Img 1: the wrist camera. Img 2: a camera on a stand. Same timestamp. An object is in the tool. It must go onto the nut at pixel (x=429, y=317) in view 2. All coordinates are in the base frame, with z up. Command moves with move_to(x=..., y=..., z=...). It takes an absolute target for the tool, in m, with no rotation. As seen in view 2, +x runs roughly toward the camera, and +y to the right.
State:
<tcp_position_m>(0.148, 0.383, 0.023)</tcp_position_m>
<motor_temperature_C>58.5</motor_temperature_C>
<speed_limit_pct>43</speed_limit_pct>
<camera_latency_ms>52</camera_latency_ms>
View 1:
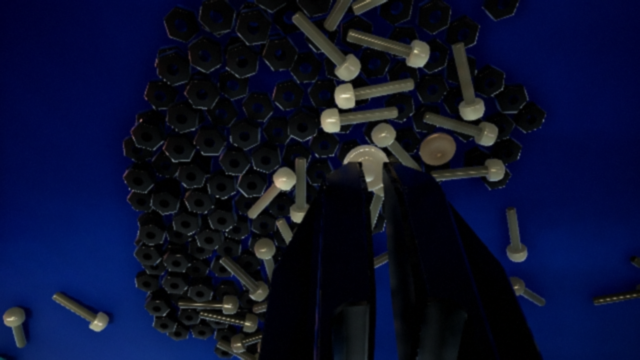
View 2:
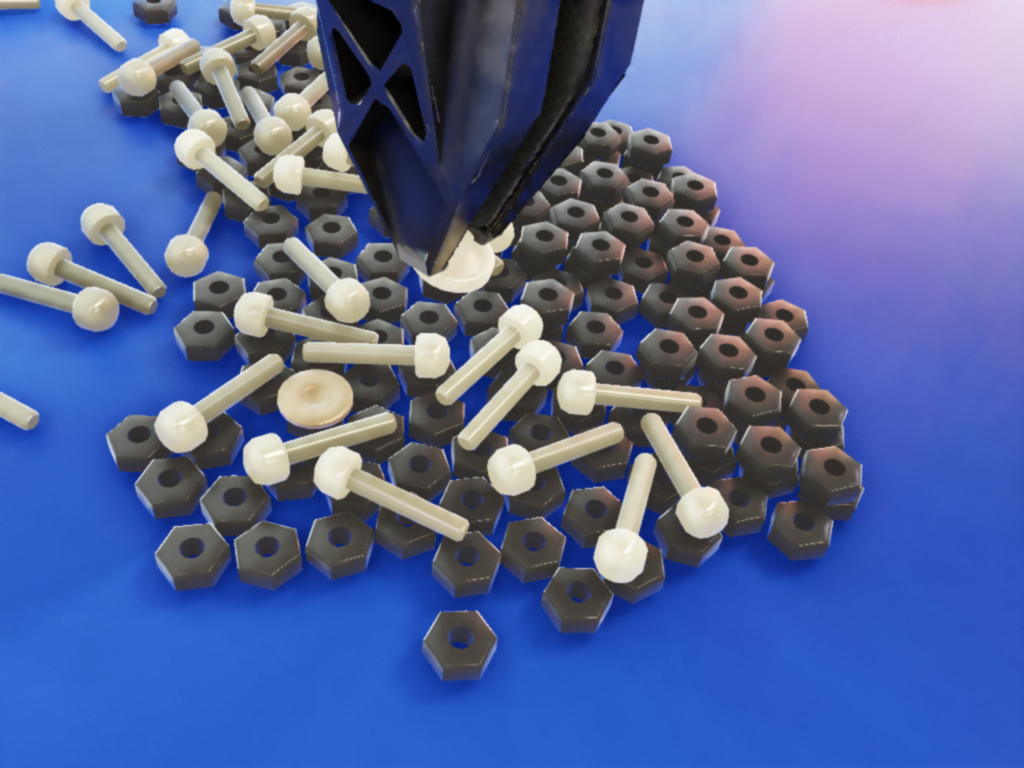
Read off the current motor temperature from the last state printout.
58.5 C
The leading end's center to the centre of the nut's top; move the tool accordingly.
move_to(x=0.144, y=0.380, z=0.008)
